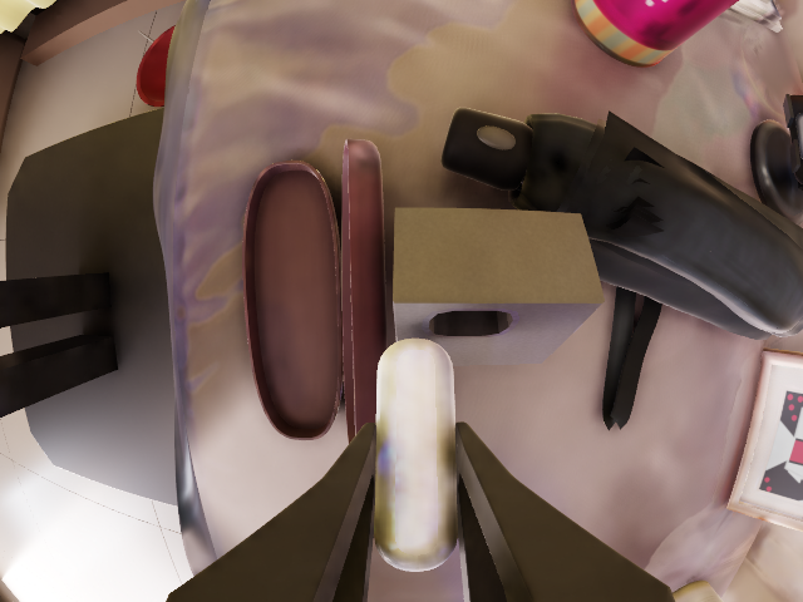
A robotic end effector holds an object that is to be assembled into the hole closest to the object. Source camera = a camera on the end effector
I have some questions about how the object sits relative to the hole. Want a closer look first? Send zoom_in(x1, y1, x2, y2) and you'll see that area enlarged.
zoom_in(230, 192, 640, 602)
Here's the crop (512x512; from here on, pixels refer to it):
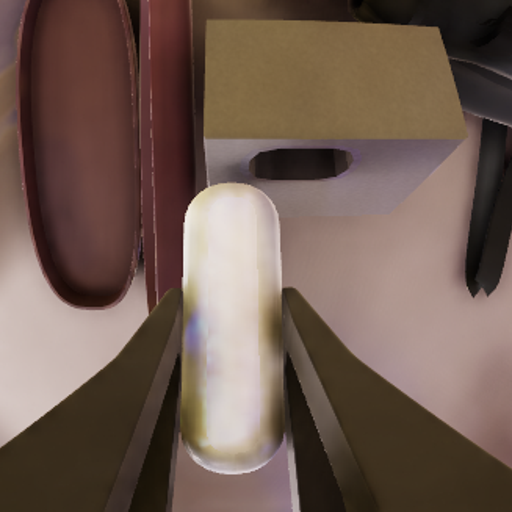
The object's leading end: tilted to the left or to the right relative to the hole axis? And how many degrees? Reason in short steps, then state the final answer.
Leading end at (231, 186)
50 mm back along its center line: (232, 388)
If it were straight, that would be at (231, 388)
The difference has a component of 1.9 px to the right
At about 4.39 px/mm, that's 1.9 / 4.39 = 0.4 mm
Its rear end leans asin(0.4 / 50) = 0° that way
=> 0°
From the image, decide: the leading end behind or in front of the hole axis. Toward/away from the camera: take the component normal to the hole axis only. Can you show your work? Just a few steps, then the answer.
Leading end at (231, 186), hole at (300, 165)
Gap along the axis ≈ 2.9 mm
Pushed straight in, it lands at (231, 176)
Its miss has a component of 8.2 px away from the viewer
Scale that way ≈ 1.5 px/mm
Offset = 8.2 / 1.5 = 5.5 mm
=> Behind
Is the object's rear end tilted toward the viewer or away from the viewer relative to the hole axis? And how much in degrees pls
Toward, 2°
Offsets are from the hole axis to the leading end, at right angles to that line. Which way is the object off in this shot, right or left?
It's off to the left.
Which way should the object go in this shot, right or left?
It should go right.
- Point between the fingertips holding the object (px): (232, 307)
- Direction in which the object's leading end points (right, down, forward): [0.00, -0.88, 0.47]
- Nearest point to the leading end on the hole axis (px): (301, 176)
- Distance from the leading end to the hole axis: 18.4 mm
